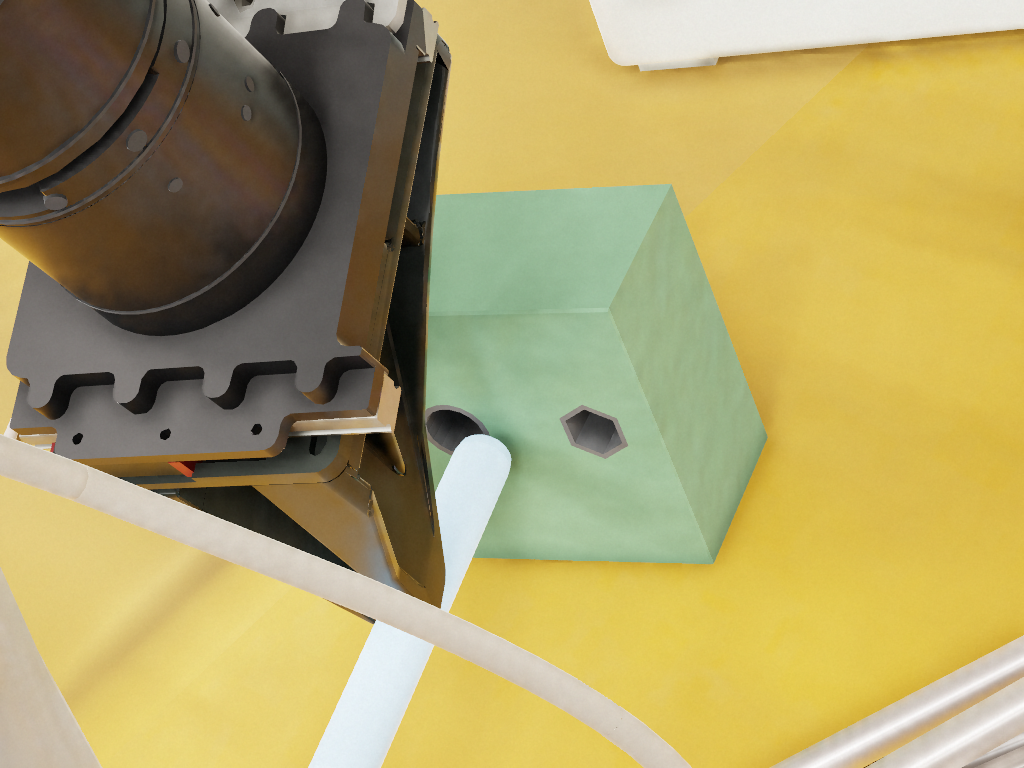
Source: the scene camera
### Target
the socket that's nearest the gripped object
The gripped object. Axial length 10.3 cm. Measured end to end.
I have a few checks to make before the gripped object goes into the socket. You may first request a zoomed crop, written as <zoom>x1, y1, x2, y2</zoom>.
<zoom>410, 370, 620, 580</zoom>
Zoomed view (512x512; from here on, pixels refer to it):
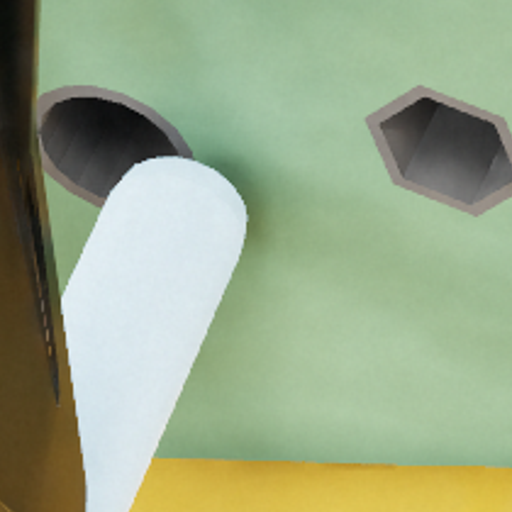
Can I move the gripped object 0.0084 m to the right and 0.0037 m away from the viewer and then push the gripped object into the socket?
No. That move goes the wrong way. Tilt the gripped object's back end 3° to the left, pivoting on its leading end. Shift the gripped object 0.0084 m to the left and 0.0037 m away from the viewer. Then slide it straight in.
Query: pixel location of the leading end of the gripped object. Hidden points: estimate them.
[187, 197]
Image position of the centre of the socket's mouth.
[110, 150]
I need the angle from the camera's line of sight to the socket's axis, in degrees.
51°
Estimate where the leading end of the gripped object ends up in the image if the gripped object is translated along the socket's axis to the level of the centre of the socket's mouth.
[201, 170]
